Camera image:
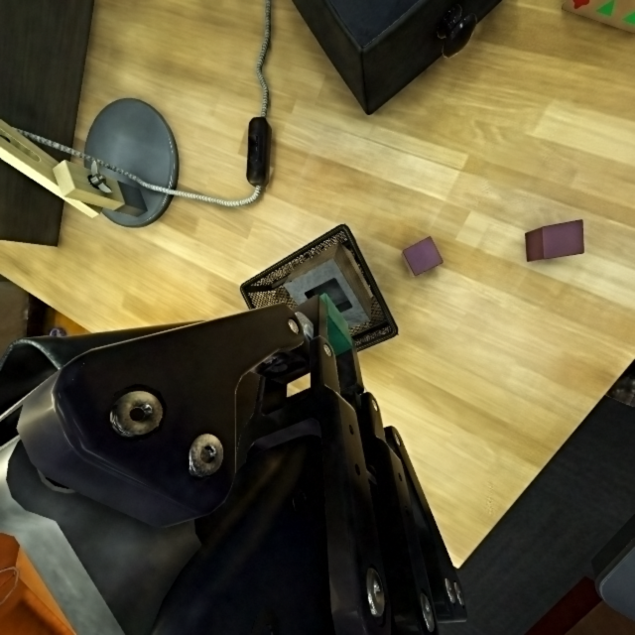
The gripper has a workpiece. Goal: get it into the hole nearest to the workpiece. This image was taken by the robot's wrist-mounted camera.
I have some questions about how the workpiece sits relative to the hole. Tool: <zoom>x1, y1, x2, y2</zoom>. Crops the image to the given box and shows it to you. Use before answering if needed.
<zoom>250, 210, 390, 350</zoom>
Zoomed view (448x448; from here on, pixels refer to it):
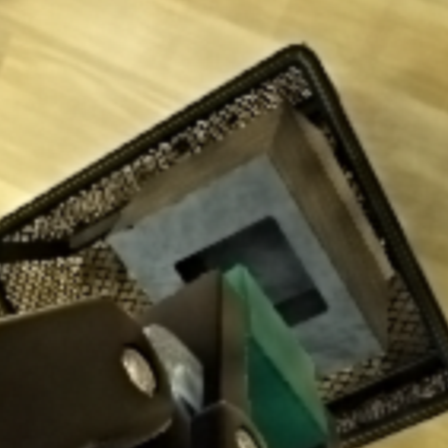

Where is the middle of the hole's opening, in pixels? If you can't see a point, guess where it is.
[251, 287]

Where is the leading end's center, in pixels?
[221, 345]

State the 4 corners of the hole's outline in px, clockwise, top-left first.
[171, 264], [272, 214], [331, 310], [232, 352]

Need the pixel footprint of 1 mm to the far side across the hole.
3.7

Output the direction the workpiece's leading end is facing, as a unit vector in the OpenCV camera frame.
[-0.03, -0.52, 0.85]

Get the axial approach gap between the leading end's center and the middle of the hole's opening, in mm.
35.7 mm

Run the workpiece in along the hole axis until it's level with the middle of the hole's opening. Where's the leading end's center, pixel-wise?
[248, 257]

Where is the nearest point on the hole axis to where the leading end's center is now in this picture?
[225, 378]

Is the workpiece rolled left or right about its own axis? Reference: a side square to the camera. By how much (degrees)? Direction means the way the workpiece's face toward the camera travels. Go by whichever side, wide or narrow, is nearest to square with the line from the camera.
Left, 30°

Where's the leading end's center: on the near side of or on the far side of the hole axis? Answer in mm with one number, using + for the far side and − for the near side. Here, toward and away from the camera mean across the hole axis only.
-7.3

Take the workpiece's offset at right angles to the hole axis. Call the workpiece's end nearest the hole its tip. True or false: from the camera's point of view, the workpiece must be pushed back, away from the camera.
True

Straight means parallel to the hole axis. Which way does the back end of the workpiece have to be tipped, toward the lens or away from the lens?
Away from the lens

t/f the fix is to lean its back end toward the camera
false
